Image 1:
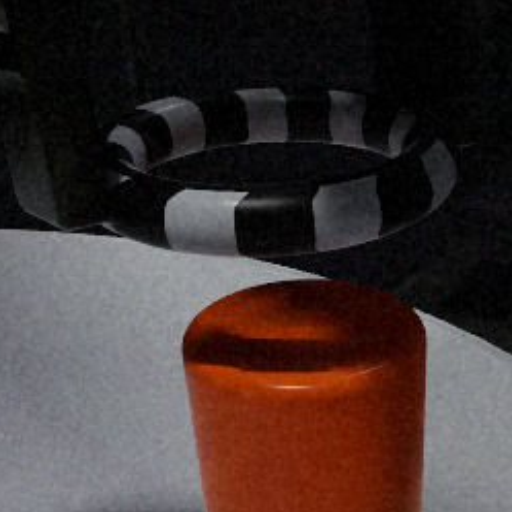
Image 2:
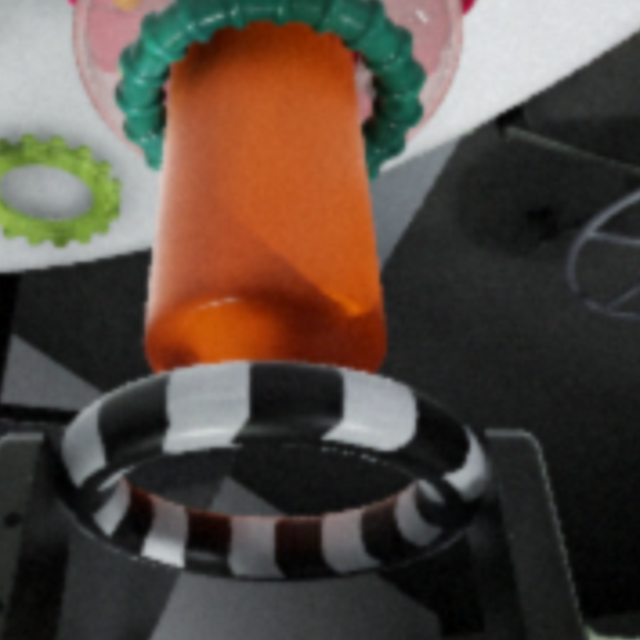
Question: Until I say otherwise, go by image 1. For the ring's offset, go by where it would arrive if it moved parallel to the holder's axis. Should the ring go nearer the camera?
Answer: Yes

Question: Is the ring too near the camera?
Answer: No

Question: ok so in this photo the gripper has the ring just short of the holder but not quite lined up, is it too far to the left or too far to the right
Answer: too far to the left
